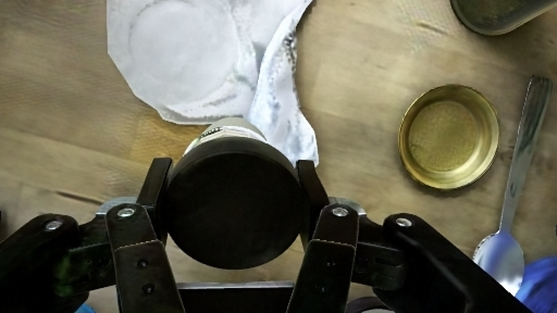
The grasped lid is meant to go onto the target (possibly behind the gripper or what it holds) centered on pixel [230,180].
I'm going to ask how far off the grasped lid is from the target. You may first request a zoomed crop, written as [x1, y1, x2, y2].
[140, 80, 370, 310]
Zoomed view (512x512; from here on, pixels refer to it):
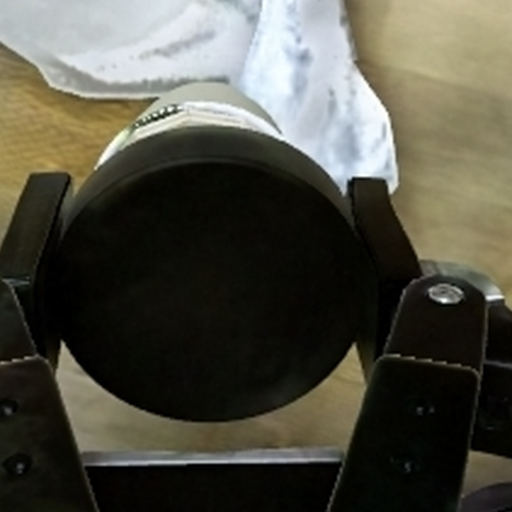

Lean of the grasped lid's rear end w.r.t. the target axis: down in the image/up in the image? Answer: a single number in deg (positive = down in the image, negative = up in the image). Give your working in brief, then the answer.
Leading end at (211, 258)
10 mm back along its center line: (211, 290)
If it were straight, that would be at (211, 272)
The difference has a component of 18.0 px down in the image
At about 6.03 px/mm, that's 18.0 / 6.03 = 3.0 mm
Its rear end leans asin(3.0 / 10) = 17° that way, so its leading end points up in the image
=> 17

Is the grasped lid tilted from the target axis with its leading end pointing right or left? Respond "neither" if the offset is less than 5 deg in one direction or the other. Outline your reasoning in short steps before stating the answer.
Leading end at (211, 258)
10 mm back along its center line: (211, 290)
If it were straight, that would be at (211, 272)
The difference has a component of 0.3 px left
At about 6.22 px/mm, that's 0.3 / 6.22 = 0.0 mm
Its rear end leans asin(0.0 / 10) = 0° that way
=> neither

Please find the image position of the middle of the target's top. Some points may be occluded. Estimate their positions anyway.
(200, 223)

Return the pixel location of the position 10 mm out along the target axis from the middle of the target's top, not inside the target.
(200, 233)

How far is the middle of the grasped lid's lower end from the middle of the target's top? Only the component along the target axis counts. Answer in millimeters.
Hard to tell when looking along the axis: probably 21 to 42 mm. A side view would settle it.

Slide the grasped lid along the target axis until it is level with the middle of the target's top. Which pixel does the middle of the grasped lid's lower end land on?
(210, 224)
